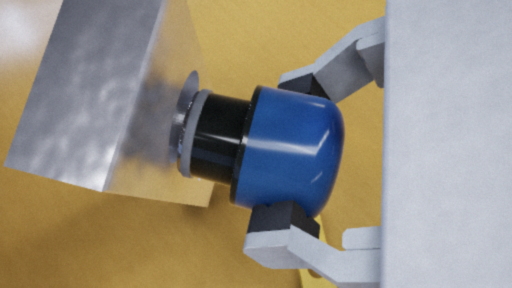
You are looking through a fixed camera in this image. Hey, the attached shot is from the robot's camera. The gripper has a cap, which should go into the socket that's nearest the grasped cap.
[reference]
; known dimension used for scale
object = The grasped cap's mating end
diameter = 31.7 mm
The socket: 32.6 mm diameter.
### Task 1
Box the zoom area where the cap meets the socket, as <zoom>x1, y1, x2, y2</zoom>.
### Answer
<zoom>140, 0, 390, 250</zoom>
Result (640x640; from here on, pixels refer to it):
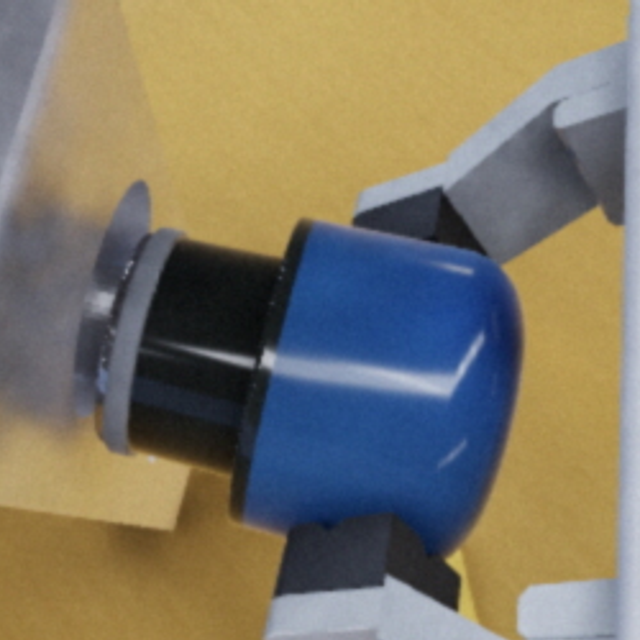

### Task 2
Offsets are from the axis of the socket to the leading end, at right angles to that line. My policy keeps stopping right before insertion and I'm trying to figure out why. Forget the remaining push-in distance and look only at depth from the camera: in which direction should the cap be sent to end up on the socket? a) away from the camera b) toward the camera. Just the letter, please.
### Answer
b

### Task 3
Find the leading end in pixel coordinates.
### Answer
x=127, y=337

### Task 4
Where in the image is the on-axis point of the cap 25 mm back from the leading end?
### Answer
x=304, y=379

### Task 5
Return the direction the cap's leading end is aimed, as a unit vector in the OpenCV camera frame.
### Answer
[-0.97, -0.23, 0.04]

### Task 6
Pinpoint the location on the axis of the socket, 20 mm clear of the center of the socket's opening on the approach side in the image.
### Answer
x=259, y=336

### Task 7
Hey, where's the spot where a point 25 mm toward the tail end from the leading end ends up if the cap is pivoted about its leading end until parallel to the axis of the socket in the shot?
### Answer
x=304, y=382

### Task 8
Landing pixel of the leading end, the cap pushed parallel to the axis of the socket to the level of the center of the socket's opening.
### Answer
x=111, y=333
